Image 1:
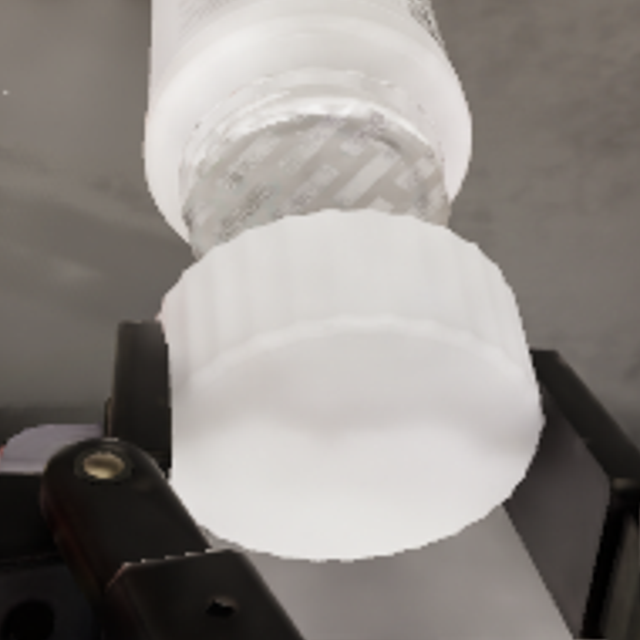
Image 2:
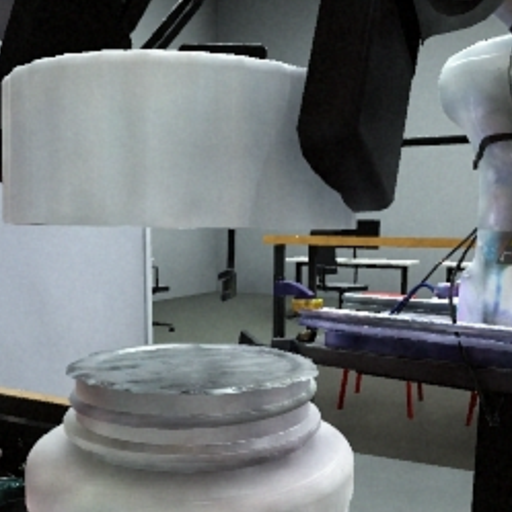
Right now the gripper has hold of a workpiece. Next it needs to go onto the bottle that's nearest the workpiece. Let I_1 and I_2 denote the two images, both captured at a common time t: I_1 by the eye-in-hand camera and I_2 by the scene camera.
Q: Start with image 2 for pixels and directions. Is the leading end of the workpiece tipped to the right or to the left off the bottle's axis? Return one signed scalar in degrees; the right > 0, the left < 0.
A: 0
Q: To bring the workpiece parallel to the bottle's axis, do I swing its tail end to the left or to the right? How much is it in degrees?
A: 0°
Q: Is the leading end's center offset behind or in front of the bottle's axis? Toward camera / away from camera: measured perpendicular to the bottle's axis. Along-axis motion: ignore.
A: in front
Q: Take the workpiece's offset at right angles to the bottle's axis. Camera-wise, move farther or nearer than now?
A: Farther
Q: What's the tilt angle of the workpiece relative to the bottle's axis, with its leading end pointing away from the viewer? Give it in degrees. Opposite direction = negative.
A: 1
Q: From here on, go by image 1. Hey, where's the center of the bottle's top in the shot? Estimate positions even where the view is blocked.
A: (315,216)
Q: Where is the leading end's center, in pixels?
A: (333,344)
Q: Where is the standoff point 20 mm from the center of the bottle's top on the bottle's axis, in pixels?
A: (328,309)
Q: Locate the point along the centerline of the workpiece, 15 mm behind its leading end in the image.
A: (345,429)
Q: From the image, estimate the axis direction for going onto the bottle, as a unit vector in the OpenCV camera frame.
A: [-0.02, -0.64, 0.77]
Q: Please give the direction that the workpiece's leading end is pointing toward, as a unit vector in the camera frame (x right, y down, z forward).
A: [-0.02, -0.66, 0.75]
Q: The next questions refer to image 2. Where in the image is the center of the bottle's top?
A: (196,360)
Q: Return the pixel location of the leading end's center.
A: (186,226)
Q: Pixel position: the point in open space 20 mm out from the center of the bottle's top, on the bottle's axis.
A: (196,239)
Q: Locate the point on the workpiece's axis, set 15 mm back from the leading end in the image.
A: (186,125)
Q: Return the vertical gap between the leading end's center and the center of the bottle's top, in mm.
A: 22.0 mm
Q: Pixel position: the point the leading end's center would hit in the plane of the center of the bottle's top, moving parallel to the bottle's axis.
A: (186,366)
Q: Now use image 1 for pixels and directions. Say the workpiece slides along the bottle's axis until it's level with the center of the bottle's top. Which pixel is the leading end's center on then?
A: (318,240)
